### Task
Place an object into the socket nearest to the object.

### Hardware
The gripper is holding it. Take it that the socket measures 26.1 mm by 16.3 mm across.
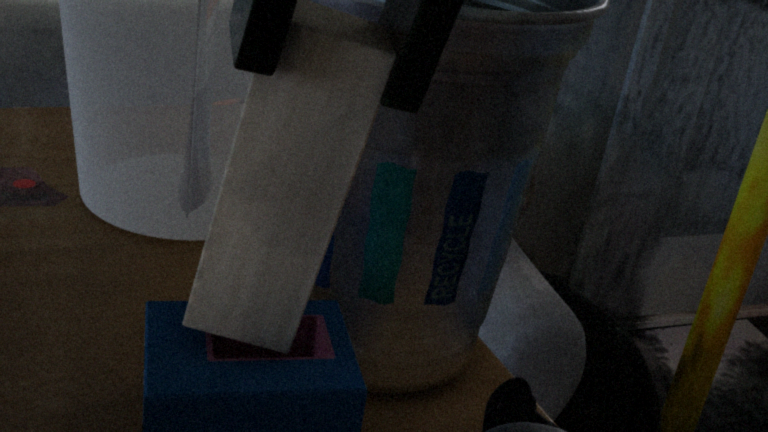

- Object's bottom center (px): (240, 320)
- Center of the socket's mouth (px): (268, 336)
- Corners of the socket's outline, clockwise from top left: (209, 317), (317, 316), (329, 356), (213, 358)
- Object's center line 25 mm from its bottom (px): (268, 234)
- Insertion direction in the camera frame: [-0.14, 0.89, 0.44]
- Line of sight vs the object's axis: 51°
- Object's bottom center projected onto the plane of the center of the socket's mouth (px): (239, 335)
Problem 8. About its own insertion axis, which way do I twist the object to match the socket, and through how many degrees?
Counterclockwise, through 13 degrees.
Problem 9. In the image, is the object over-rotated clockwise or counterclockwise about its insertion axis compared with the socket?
clockwise
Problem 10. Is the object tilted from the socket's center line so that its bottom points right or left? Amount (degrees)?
10° left
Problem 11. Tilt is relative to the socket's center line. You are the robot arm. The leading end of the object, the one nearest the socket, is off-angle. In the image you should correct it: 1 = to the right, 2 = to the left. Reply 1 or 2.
1
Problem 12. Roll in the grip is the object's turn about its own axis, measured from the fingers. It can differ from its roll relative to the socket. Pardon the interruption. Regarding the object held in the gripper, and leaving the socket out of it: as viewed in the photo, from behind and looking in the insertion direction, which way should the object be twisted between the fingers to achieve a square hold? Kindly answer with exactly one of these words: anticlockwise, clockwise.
anticlockwise
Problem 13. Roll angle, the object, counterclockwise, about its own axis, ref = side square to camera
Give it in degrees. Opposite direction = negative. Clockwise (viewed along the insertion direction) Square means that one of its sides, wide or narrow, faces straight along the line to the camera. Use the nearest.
+2
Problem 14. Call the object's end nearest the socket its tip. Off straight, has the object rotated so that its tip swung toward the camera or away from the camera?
Away from the camera
